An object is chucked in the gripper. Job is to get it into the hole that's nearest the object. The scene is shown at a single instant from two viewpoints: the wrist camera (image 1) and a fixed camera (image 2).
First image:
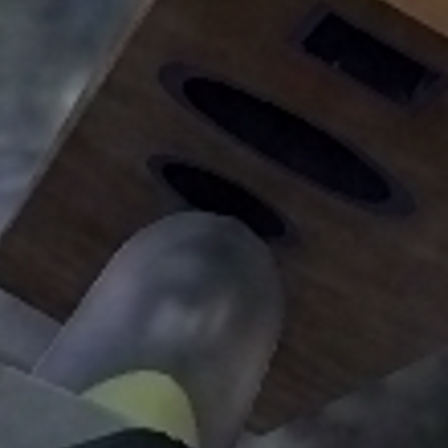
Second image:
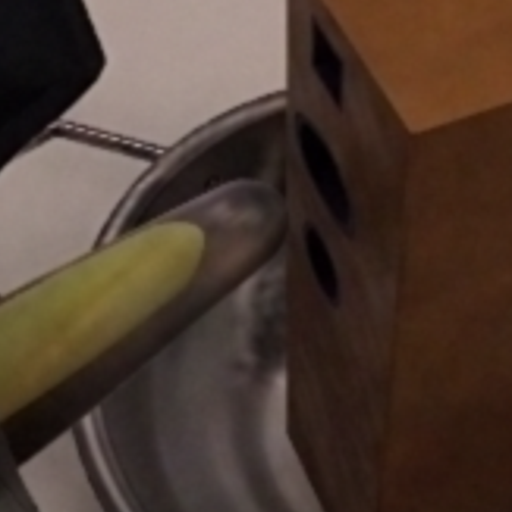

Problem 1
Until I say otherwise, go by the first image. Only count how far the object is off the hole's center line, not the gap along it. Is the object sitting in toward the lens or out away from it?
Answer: out
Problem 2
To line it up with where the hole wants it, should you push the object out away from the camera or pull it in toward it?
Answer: Pull in
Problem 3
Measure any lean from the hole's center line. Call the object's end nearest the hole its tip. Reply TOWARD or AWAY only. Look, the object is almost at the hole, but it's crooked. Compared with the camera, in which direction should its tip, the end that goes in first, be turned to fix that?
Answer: AWAY
